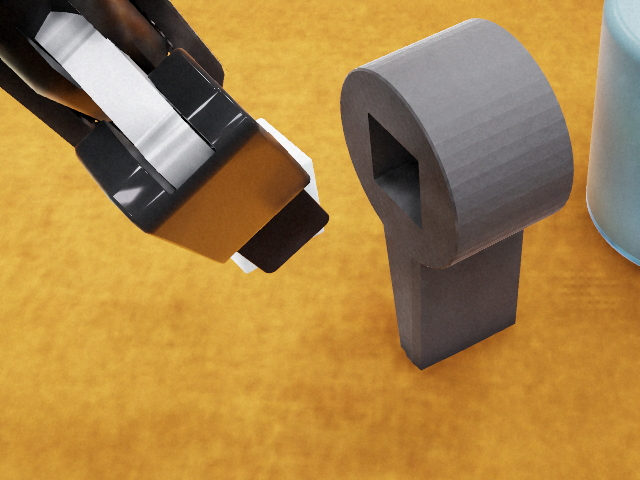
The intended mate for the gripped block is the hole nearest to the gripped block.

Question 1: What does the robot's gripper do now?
Swing the gripped block's tail end 3° toward the top of the picture and 3° to the far side, pivoting on its leading end. Roll it 3° clockwise, as seen from its tail end. Shift the gripped block 10.5 mm toward the bottom of the picture and 2.2 mm to the far side. Then push it straight in.
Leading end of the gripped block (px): (293, 174)
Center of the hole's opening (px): (394, 171)
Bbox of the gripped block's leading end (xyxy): [261, 116, 325, 231]
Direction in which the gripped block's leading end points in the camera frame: [0.82, -0.46, 0.34]
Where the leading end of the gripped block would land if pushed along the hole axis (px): (381, 134)
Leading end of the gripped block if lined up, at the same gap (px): (308, 211)
